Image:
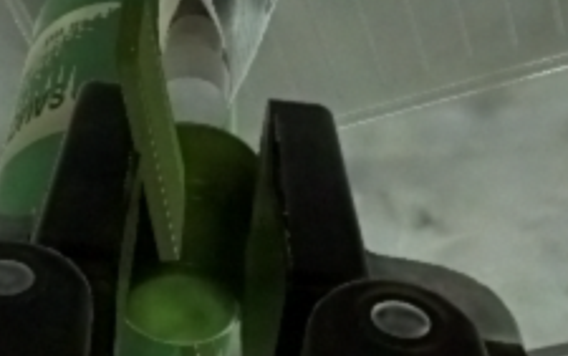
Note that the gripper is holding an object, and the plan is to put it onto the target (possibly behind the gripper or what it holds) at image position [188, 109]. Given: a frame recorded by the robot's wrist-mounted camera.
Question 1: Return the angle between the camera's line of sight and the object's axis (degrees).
44.6°
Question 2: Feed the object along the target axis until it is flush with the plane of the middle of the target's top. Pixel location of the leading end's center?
(192, 93)
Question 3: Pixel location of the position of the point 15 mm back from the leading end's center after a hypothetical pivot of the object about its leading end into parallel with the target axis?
(183, 260)
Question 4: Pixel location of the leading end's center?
(188, 168)
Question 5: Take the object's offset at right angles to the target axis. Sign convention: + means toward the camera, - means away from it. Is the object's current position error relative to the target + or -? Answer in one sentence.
The error is +.
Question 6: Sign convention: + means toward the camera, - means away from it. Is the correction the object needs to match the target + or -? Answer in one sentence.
The correction is -.
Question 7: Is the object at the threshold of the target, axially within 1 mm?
No
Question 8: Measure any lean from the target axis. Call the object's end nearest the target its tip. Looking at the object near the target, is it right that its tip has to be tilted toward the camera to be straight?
No
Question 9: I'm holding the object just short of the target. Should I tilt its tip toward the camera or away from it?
Away from the camera.
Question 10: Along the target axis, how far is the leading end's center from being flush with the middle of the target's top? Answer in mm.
14.6 mm
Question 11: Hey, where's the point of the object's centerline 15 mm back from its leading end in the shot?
(181, 269)
